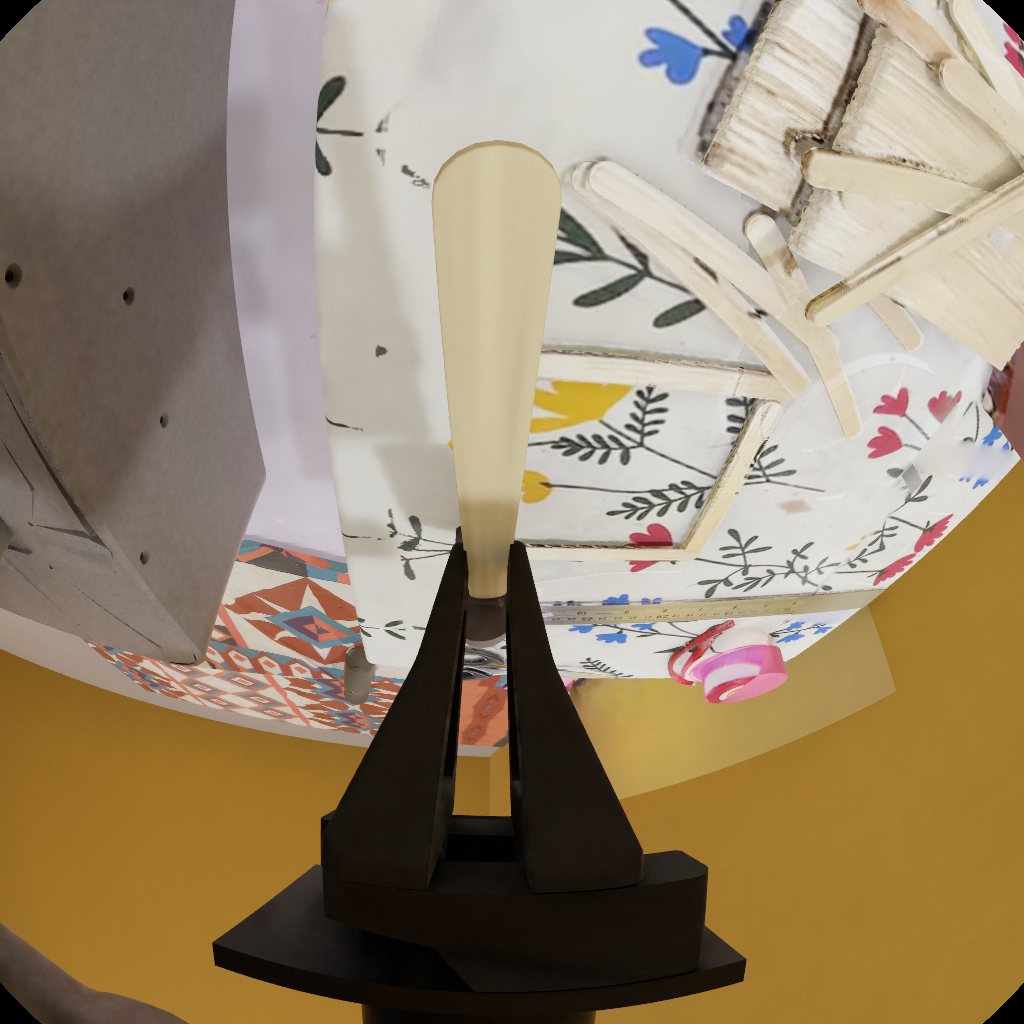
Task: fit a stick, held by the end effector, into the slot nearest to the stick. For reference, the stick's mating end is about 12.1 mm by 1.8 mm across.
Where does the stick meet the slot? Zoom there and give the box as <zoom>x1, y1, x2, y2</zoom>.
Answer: <zoom>450, 530, 550, 630</zoom>
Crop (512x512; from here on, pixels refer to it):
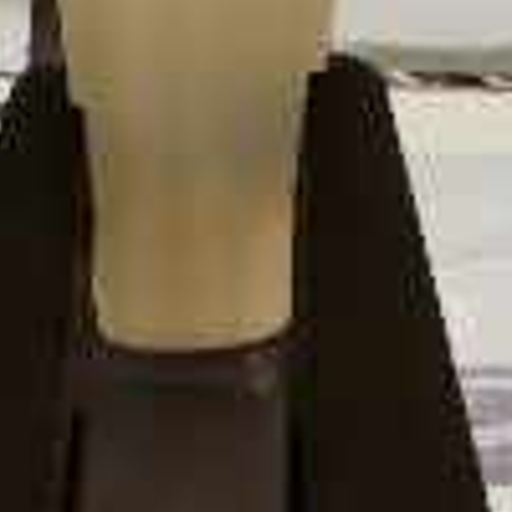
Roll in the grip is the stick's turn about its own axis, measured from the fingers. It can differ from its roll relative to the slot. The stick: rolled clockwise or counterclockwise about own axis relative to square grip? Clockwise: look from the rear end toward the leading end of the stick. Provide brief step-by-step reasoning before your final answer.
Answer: Across its leading end, its midline runs from [131, 341] to [255, 333]
Square in the fingers, that would run from [131, 335] to [256, 339]
So it's rolled about 6° counterclockwise
Final answer: Counterclockwise
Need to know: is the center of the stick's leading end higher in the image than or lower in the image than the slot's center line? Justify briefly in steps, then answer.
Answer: Leading end at [193, 337], slot at [155, 364]
Gap along the axis ≈ 1.5 mm
Pushed straight in, it lands at [193, 341]
Its miss has a component of 23.6 px up in the image
Scale that way ≈ 15.11 px/mm
Offset = 23.6 / 15.11 = 1.6 mm
Final answer: Higher
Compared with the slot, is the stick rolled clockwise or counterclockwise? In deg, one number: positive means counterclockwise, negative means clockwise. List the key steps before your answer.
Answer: Across its leading end, its midline runs from [131, 341] to [255, 333]
Matched to the slot, that would run from [131, 334] to [256, 340]
So it's rolled about 7° counterclockwise
Final answer: 7
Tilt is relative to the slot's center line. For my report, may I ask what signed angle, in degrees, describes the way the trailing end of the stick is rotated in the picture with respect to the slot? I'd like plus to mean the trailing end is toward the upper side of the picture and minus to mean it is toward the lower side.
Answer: +7°
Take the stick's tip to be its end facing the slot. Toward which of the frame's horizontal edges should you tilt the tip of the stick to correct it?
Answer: Toward the top edge
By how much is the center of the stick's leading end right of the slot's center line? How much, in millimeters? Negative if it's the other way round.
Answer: 2.5
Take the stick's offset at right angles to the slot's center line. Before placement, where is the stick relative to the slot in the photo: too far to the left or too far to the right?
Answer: It's too far to the right.
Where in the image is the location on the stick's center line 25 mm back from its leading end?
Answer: [194, 217]
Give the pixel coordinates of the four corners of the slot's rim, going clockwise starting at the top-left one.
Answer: [58, 340], [253, 349], [252, 387], [56, 378]
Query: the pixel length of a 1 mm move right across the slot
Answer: 15.4
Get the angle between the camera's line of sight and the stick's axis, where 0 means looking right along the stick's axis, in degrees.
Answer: 15
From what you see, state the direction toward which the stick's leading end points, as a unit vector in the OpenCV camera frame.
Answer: [-0.05, 0.43, 0.90]
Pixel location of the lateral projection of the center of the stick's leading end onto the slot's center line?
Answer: [154, 360]
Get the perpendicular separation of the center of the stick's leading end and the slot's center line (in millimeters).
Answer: 3.0
